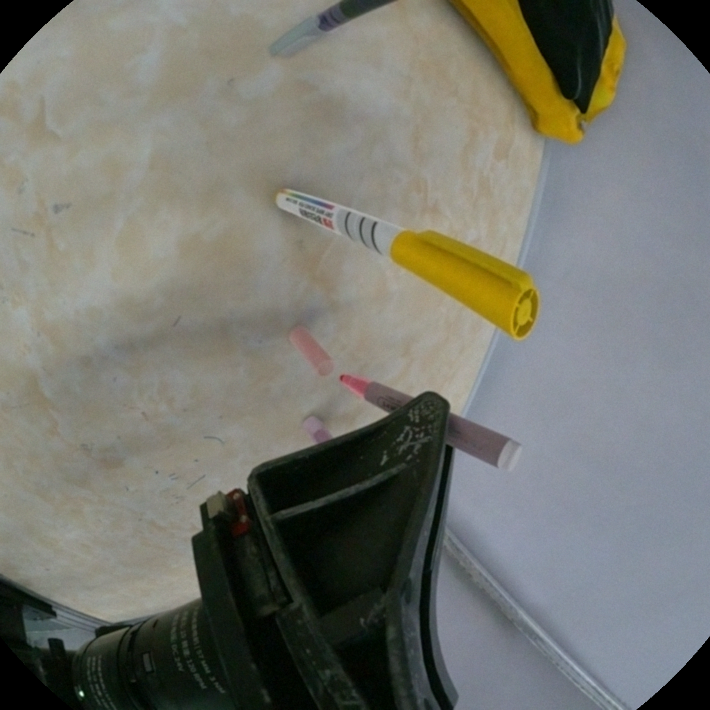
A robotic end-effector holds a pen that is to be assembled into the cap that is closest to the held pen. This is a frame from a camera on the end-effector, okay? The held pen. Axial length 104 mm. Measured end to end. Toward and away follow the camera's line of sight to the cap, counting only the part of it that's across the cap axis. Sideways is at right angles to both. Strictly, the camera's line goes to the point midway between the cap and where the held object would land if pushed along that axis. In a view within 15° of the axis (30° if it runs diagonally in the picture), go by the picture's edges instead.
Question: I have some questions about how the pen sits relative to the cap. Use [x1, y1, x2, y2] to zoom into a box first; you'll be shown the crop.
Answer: [290, 340, 390, 440]
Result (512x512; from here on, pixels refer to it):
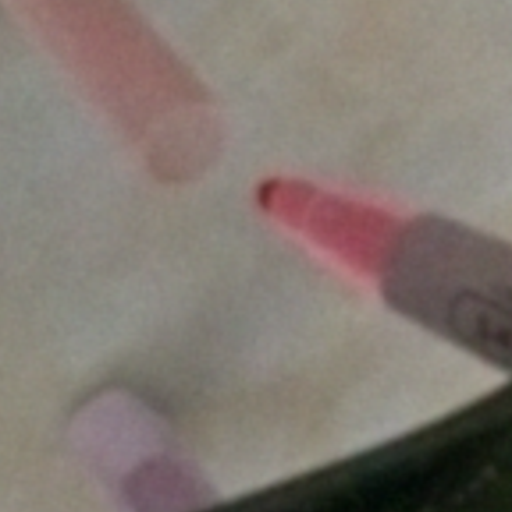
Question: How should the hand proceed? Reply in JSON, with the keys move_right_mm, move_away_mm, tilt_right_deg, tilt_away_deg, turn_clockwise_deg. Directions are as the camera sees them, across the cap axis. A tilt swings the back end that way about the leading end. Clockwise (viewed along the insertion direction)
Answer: {"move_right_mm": -3.0, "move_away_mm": -0.1, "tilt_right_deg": -15, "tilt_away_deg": 11, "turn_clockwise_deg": 0}
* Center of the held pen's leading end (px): [258, 187]
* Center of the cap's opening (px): [187, 146]
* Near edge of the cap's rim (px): [166, 121]
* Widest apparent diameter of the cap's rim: 94 px
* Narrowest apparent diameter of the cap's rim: 63 px
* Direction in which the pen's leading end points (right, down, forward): [-0.63, -0.24, 0.74]
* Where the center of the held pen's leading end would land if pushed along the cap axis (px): [208, 129]
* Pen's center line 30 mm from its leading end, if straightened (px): [413, 363]
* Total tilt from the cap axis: 19°
